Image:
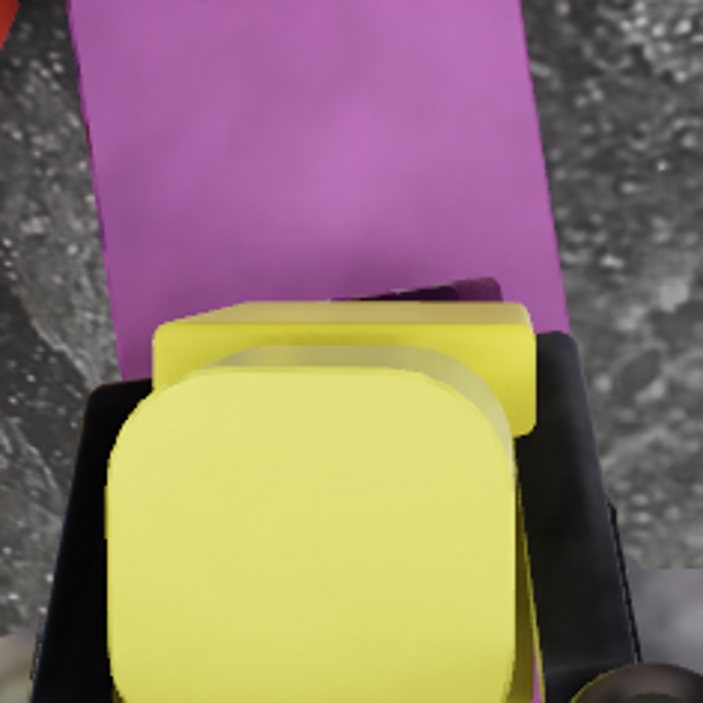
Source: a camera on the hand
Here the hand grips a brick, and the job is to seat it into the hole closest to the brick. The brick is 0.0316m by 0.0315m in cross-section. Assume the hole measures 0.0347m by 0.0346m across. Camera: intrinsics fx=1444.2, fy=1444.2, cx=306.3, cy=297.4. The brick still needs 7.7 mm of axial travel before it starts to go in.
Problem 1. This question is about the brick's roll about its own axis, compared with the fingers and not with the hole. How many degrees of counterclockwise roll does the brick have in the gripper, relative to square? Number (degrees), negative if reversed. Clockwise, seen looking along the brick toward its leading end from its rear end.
-7
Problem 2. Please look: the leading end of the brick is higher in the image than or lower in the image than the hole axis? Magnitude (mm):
1 mm higher
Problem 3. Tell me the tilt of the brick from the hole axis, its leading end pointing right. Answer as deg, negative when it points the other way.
12
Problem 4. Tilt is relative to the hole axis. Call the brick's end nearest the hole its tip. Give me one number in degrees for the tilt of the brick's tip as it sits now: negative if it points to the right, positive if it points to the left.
-12°
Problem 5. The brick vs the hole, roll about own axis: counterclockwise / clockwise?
Clockwise
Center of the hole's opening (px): (372, 448)
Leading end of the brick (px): (380, 448)
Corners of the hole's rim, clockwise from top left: (197, 319), (498, 274), (544, 576), (242, 625)
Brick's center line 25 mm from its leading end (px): (356, 488)
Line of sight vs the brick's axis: 10°
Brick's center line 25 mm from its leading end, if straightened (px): (411, 469)
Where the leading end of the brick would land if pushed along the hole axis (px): (372, 443)
